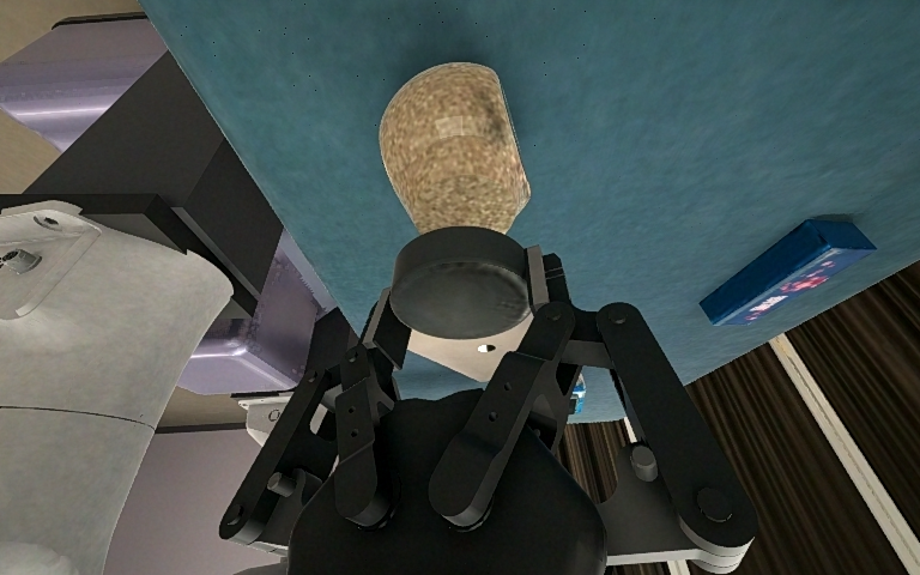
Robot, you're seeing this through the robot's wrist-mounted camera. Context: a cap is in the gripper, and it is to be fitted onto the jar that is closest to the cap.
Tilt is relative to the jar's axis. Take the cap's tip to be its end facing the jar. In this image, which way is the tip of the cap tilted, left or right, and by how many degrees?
Right, 2 degrees
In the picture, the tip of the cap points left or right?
right
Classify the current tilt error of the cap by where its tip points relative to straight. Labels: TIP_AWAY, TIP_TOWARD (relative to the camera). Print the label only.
TIP_AWAY
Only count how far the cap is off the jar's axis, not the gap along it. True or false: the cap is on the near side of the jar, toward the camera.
False
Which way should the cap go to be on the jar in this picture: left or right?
right
